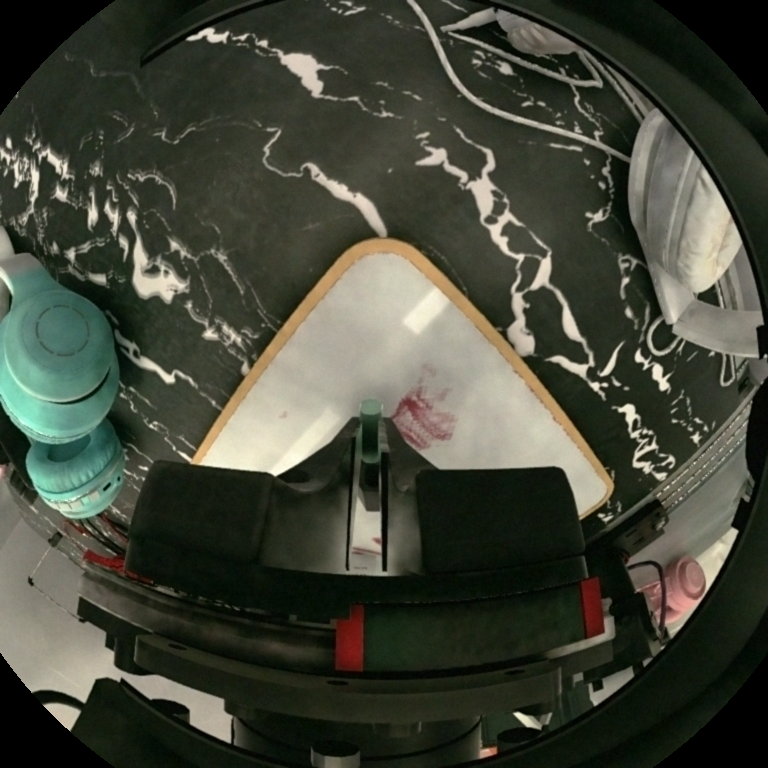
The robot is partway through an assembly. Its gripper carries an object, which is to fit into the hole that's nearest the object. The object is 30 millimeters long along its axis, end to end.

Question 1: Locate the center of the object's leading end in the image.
(371, 454)
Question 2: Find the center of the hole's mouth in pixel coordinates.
(374, 475)
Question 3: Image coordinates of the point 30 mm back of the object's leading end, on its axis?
(371, 405)
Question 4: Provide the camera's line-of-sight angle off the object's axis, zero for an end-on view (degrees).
46°
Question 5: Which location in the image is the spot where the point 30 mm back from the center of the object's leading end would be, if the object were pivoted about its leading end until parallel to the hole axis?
(366, 416)
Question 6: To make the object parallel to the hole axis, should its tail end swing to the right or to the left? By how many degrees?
left, 5°
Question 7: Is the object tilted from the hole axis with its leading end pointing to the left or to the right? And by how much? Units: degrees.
left, 5°
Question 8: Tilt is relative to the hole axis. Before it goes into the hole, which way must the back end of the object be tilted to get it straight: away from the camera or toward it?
The back end must be tilted 12° toward the camera.
